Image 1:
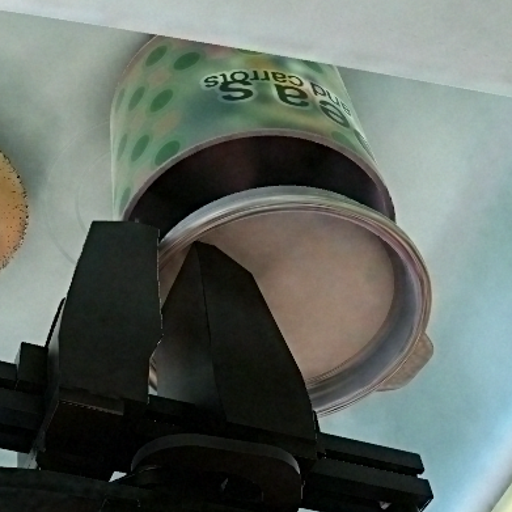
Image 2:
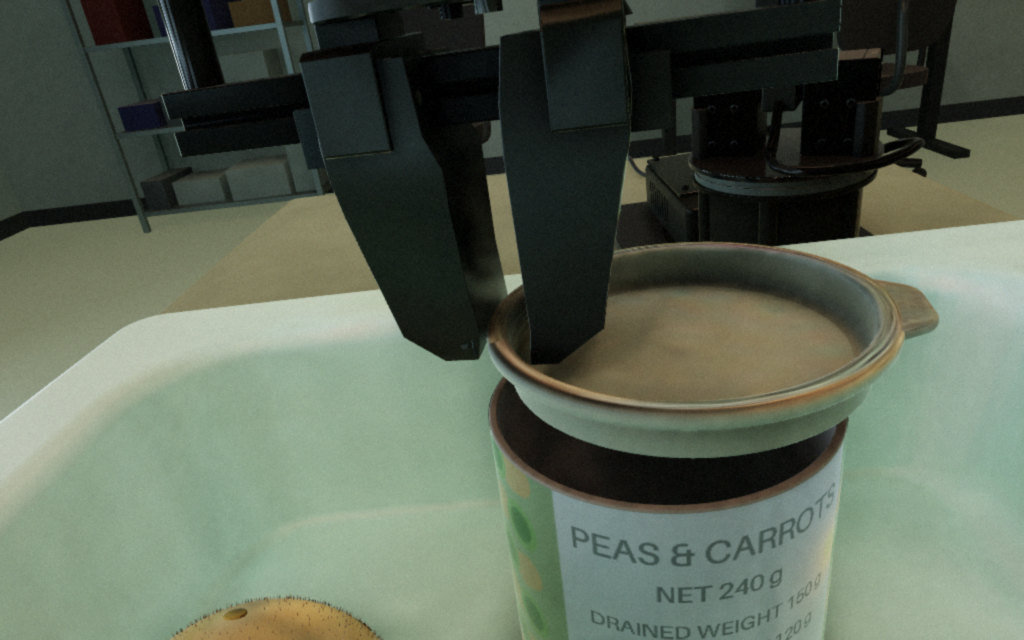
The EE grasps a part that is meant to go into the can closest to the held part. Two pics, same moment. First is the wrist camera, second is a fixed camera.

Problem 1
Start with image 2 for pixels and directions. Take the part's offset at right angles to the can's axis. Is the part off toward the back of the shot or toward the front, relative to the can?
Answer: Toward the front
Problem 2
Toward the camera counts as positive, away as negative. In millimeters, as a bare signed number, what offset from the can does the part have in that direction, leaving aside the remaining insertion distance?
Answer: 3.5
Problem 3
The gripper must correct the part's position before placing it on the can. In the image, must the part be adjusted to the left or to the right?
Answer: To the left
